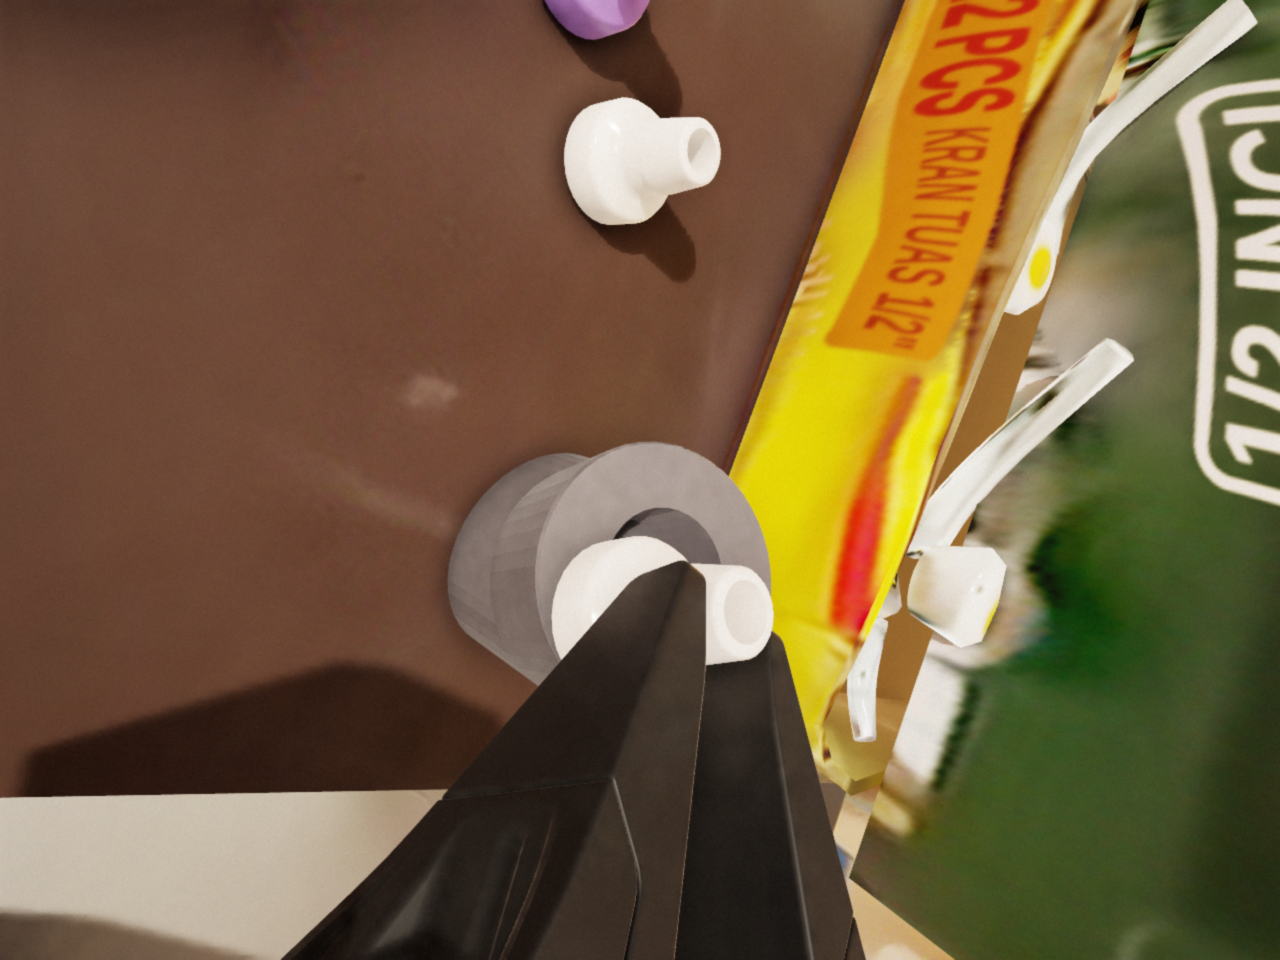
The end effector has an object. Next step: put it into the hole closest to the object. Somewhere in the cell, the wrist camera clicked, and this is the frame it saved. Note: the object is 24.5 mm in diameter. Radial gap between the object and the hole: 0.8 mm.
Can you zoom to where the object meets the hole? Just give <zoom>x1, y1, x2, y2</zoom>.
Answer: <zoom>250, 330, 740, 820</zoom>
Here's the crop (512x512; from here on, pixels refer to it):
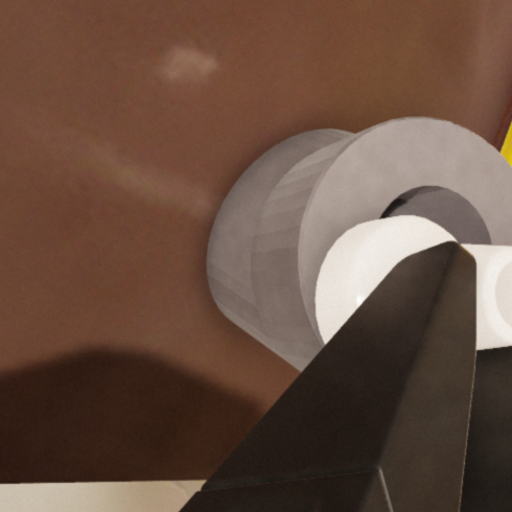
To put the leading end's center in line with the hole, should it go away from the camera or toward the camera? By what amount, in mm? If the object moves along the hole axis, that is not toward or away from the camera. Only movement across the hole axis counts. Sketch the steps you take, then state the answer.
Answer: Leading end at [380, 300], hole at [435, 257]
Gap along the axis ≈ 10.2 mm
Pushed straight in, it lands at [351, 299]
Its miss has a component of 85.2 px toward the camera
Scale that way ≈ 5.04 px/mm
Offset = 85.2 / 5.04 = 16.9 mm
So: Away, 16.9 mm
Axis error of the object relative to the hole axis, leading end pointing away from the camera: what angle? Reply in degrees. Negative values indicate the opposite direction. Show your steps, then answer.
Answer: If it were straight, the object would be seen about 28° from end-on
It's seen about 38° from end-on
Its rear end leans 38 - 28 = 10° away from the camera, so its leading end points toward the camera
So: -10
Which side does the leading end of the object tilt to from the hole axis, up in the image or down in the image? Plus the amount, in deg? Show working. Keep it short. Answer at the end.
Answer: Leading end at [380, 300]
20 mm back along its center line: [471, 296]
If it were straight, that would be at [452, 301]
The difference has a component of 3.1 px up in the image
At about 7.7 px/mm, that's 3.1 / 7.7 = 0.4 mm
Its rear end leans asin(0.4 / 20) = 1° that way, so its leading end points down in the image
So: Down, 1 degree
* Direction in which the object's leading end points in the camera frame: [-0.64, 0.17, 0.75]
